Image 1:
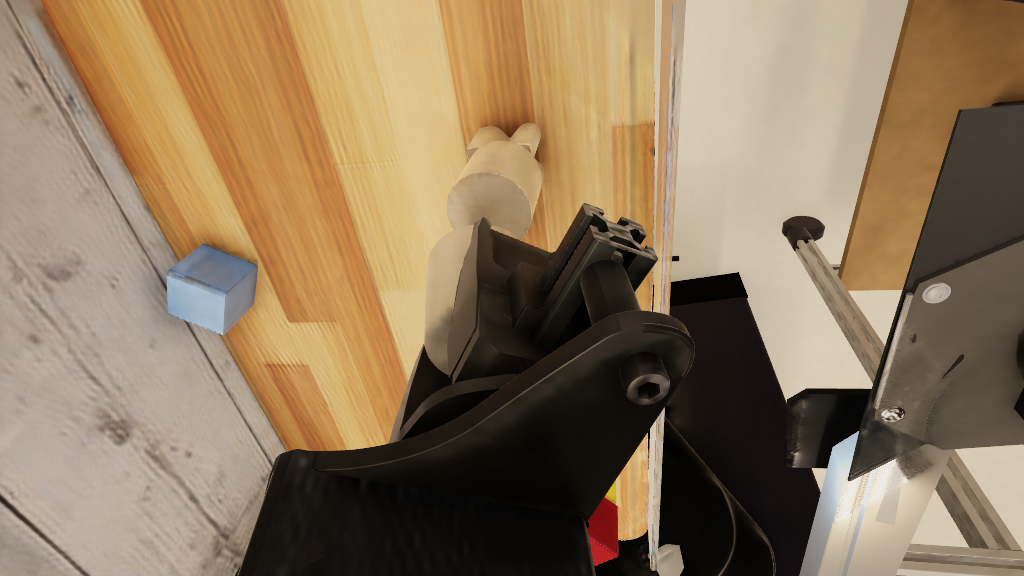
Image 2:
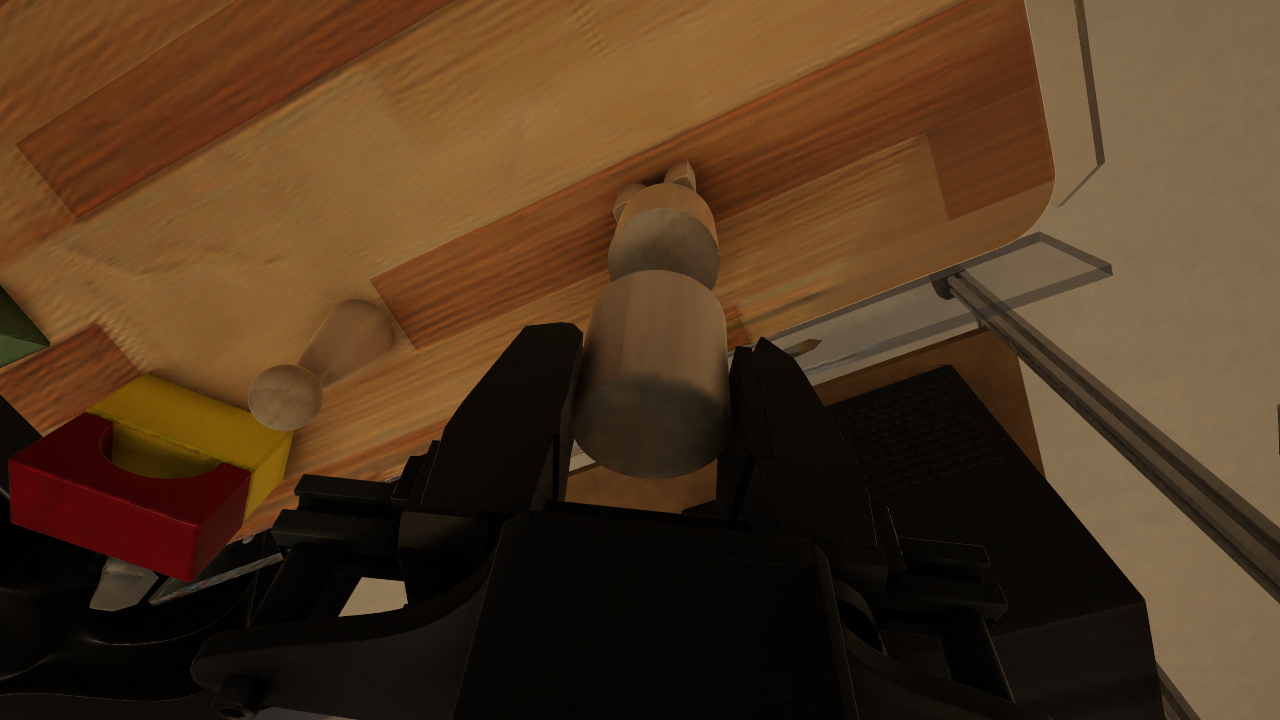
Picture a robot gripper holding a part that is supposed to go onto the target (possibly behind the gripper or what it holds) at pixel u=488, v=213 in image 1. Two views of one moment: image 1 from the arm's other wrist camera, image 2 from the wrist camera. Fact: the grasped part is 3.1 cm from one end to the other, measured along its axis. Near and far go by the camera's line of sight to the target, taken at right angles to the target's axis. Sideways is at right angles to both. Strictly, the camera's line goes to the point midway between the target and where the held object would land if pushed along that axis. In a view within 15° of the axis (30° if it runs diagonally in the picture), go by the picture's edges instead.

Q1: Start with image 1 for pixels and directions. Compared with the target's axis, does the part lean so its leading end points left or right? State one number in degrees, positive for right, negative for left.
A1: -16

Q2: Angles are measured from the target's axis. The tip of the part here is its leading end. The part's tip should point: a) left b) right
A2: b

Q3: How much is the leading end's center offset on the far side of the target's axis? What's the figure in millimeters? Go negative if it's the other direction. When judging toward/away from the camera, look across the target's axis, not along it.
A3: 0

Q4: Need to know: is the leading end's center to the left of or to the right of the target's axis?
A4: Right

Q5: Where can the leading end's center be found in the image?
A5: [478, 266]

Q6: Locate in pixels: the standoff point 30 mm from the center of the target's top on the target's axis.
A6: [468, 260]

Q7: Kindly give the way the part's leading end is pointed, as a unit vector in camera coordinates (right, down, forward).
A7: [-0.11, -0.63, 0.77]

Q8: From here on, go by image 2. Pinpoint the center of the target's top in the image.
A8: [663, 264]

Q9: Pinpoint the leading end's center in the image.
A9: [657, 323]

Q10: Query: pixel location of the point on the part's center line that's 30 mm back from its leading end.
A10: [649, 430]

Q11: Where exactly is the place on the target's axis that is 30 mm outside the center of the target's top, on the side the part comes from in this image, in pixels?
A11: [659, 308]

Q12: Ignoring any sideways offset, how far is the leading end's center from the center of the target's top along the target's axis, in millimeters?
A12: 30 mm

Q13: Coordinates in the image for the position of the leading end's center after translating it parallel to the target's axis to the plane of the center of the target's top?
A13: [661, 276]

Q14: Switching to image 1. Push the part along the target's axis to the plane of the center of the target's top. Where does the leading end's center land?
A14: [497, 217]

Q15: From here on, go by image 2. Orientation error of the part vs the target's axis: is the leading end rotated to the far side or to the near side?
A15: Near side

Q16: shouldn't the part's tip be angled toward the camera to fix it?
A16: no
